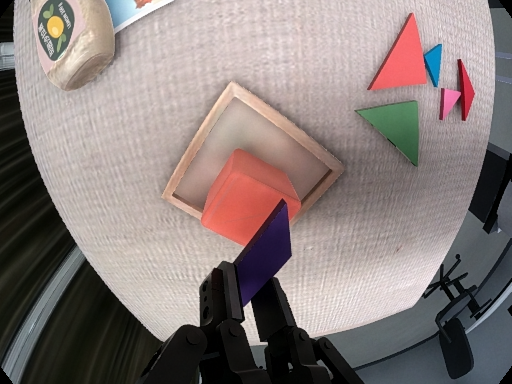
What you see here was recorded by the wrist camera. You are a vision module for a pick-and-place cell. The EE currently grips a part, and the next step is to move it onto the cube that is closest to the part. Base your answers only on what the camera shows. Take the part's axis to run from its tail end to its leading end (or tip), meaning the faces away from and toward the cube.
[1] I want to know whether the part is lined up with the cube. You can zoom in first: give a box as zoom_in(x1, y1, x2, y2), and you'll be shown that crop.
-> zoom_in(140, 120, 340, 320)
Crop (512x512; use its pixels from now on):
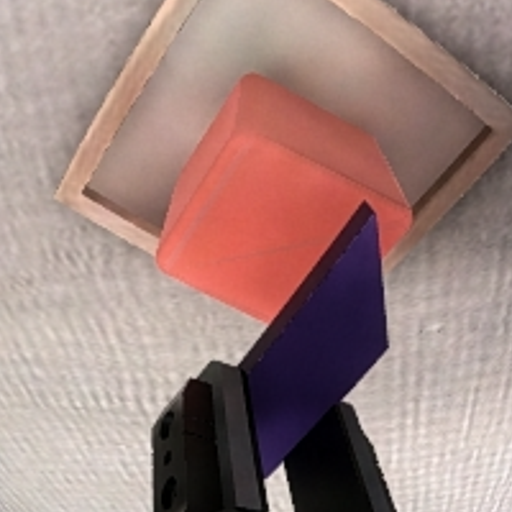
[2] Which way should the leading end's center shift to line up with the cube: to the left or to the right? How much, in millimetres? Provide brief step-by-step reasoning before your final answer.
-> Leading end at (304, 355), cube at (280, 248)
Gap along the axis ≈ 31.6 mm
Pushed straight on, it lands at (299, 271)
Its miss has a component of 16.9 px to the right
Scale that way ≈ 3.75 px/mm
Offset = 16.9 / 3.75 = 4.5 mm
Answer: Left, 4.5 mm
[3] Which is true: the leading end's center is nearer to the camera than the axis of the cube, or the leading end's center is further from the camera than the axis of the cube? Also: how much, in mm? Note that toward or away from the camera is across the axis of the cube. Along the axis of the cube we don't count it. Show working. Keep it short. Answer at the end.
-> Leading end at (304, 355), cube at (280, 248)
Gap along the axis ≈ 31.6 mm
Pushed straight on, it lands at (299, 271)
Its miss has a component of 23.0 px further from the camera
Scale that way ≈ 3.0 px/mm
Offset = 23.0 / 3.0 = 7.7 mm
Answer: Further, 7.7 mm
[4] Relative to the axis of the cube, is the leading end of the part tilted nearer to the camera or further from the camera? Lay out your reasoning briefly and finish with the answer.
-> Leading end at (304, 355)
10 mm back along its center line: (316, 386)
If it were straight, that would be at (307, 389)
The difference has a component of 1.9 px nearer to the camera
At about 2.96 px/mm, that's 1.9 / 2.96 = 0.6 mm
Its tail end leans asin(0.6 / 10) = 3° that way, so its leading end points further from the camera
Answer: Further
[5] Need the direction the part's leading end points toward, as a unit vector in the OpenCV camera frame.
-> [-0.23, -0.41, 0.88]
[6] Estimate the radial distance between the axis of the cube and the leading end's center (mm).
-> 8.9 mm
